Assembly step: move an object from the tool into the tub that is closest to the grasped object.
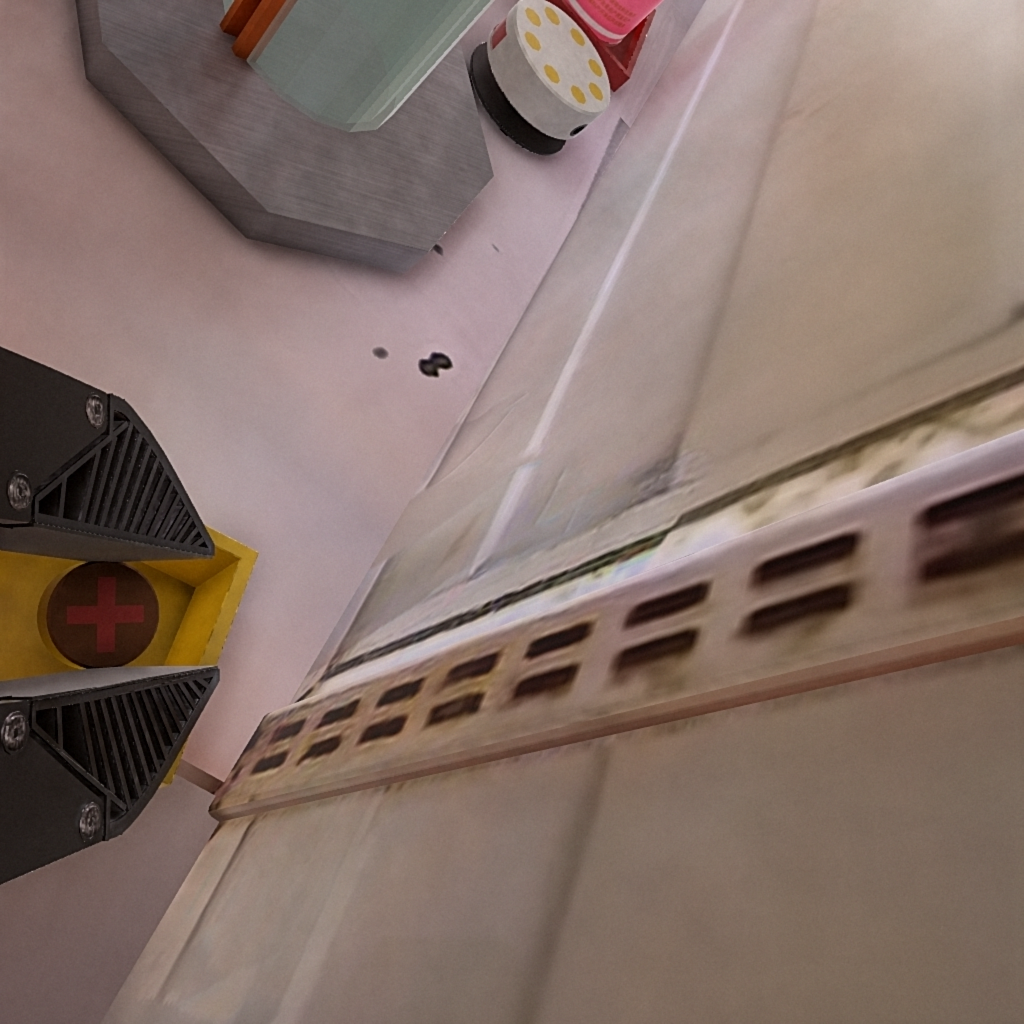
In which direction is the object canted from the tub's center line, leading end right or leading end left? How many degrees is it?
left, 5°
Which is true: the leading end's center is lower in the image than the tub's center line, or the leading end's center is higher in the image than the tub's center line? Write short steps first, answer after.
Leading end at x=93, y=615, tub at x=96, y=606
Gap along the axis ≈ 4.4 mm
Pushed straight in, it lands at x=87, y=620
Its miss has a component of 15.9 px down in the image
Scale that way ≈ 4.45 px/mm
Offset = 15.9 / 4.45 = 3.6 mm
Answer: lower
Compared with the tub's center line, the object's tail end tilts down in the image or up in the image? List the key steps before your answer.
Leading end at x=93, y=615
10 mm back along its center line: x=111, y=614
If it were straight, that would be at x=109, y=603
The difference has a component of 9.8 px down in the image
At about 4.69 px/mm, that's 9.8 / 4.69 = 2.1 mm
Its tail end leans asin(2.1 / 10) = 12° that way, so its leading end points up in the image
Answer: down
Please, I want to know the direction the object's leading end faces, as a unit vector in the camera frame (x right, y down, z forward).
[-0.69, 0.11, 0.71]
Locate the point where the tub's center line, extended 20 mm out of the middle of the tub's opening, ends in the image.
x=129, y=581
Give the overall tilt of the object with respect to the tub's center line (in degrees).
13°
